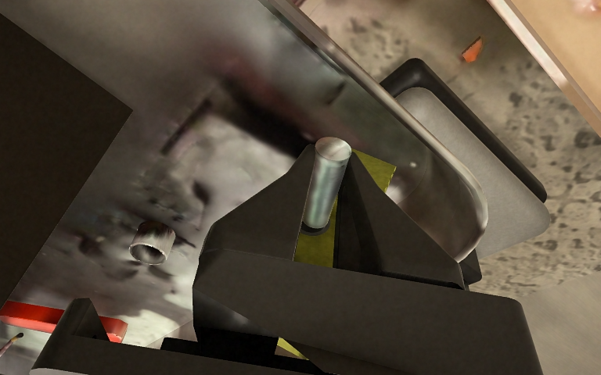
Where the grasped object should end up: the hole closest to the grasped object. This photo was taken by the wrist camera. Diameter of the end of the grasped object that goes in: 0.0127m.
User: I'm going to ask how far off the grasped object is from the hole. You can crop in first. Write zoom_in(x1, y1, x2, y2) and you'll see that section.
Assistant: zoom_in(260, 130, 380, 250)
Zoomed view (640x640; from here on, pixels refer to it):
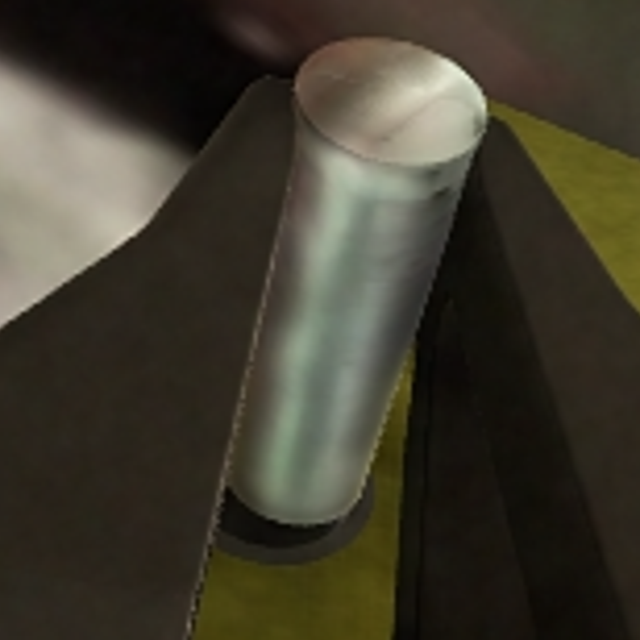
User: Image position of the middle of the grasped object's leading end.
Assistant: [292, 473]
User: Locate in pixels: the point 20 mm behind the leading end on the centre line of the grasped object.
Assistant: [337, 304]
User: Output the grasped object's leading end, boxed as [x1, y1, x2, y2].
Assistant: [220, 419, 363, 529]
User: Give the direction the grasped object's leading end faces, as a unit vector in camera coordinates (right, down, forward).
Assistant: [-0.15, 0.70, 0.70]
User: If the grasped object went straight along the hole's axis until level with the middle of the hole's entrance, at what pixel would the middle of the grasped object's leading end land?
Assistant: [288, 488]
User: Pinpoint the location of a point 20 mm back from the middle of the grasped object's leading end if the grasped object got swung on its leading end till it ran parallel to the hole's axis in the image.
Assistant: [334, 308]
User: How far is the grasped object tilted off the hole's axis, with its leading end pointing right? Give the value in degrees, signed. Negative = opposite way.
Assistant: -0.3
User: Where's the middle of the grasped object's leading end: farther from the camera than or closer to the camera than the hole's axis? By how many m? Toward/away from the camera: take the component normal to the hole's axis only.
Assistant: 0.001 m closer
